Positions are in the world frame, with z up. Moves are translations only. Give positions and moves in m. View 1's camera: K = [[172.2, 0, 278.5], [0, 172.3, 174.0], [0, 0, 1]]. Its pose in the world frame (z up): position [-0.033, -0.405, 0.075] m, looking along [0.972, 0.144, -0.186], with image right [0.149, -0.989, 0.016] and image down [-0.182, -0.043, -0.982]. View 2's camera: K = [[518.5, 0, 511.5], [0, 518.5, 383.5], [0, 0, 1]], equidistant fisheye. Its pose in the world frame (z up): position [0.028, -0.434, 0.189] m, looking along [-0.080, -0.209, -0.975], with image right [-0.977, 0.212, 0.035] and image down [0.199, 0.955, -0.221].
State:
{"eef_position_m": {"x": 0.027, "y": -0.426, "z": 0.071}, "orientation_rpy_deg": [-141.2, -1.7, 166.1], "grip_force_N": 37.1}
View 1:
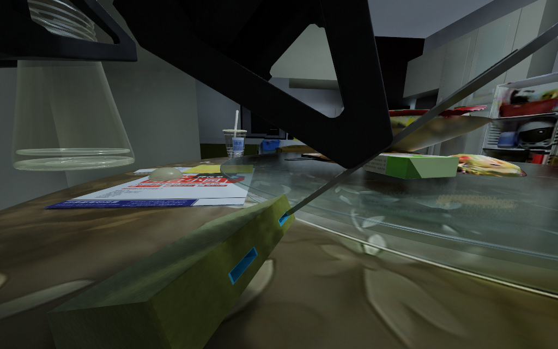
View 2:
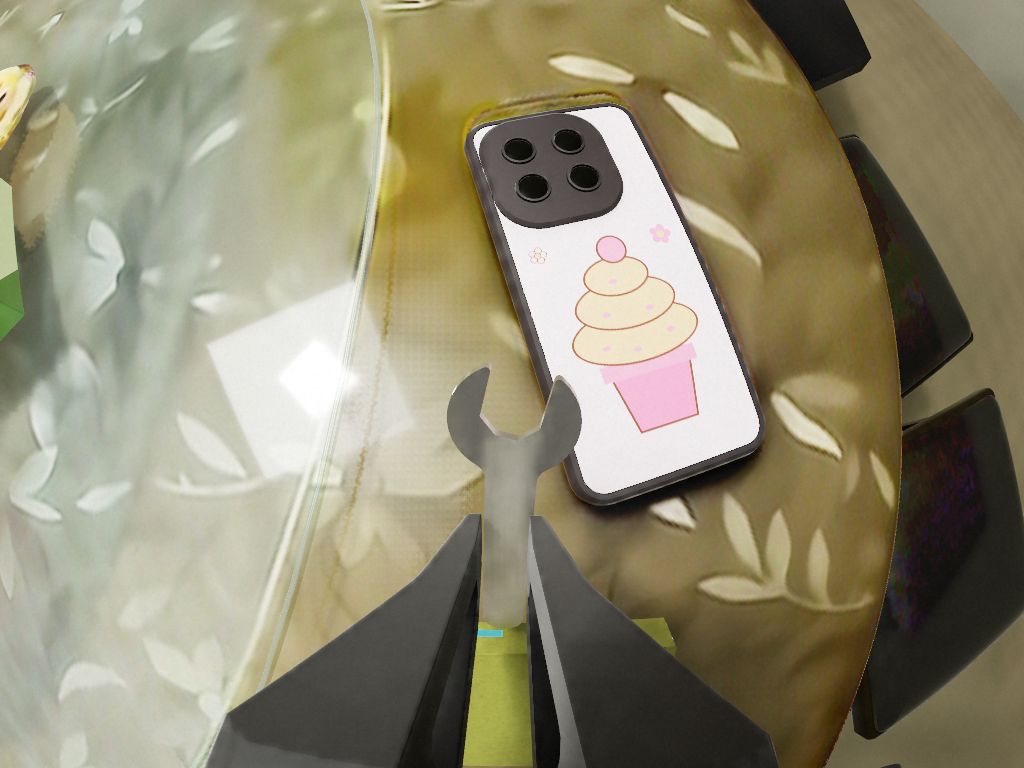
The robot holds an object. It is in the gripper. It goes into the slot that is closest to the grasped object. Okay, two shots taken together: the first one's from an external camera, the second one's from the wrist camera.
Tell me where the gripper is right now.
{"x": 0.027, "y": -0.426, "z": 0.071}
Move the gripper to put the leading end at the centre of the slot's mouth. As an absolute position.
{"x": 0.034, "y": -0.424, "z": 0.066}
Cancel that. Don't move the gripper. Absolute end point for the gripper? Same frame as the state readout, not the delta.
{"x": 0.027, "y": -0.426, "z": 0.071}
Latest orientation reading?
[-141.2, -1.7, 166.1]
